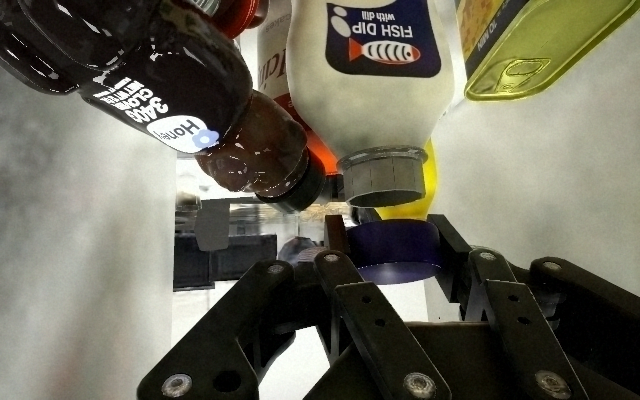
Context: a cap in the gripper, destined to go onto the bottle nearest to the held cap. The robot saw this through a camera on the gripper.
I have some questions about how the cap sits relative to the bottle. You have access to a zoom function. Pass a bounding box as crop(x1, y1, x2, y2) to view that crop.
crop(300, 150, 450, 300)
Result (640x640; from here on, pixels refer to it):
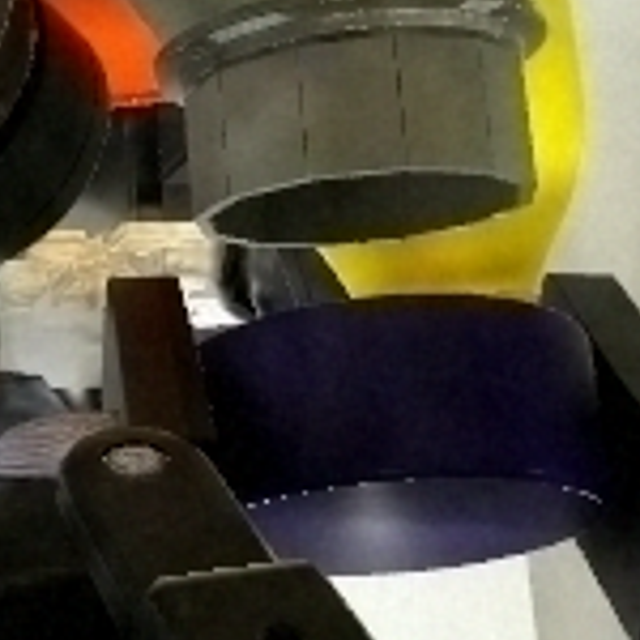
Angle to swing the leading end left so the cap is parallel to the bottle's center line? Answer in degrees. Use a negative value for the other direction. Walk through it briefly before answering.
Leading end at (375, 364)
10 mm back along its center line: (385, 462)
If it were straight, that would be at (385, 465)
The difference has a component of 0.0 px left
At about 10.45 px/mm, that's 0.0 / 10.45 = 0.0 mm
Its tail end leans asin(0.0 / 10) = 0° that way
Final answer: 0
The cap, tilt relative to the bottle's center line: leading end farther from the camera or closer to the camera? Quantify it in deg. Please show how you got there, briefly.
If it were straight, the cap would be seen about 83° from end-on
It's seen about 71° from end-on
Its tail end leans 83 - 71 = 12° closer to the camera, so its leading end points farther from the camera
Final answer: Farther, 12 deg
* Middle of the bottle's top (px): (362, 212)
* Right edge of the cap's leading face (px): (589, 347)
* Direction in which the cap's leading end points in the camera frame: [-0.02, -0.91, 0.42]
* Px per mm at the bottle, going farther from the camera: 2.0
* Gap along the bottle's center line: 16.1 mm
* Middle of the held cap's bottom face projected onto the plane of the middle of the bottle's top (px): (359, 206)
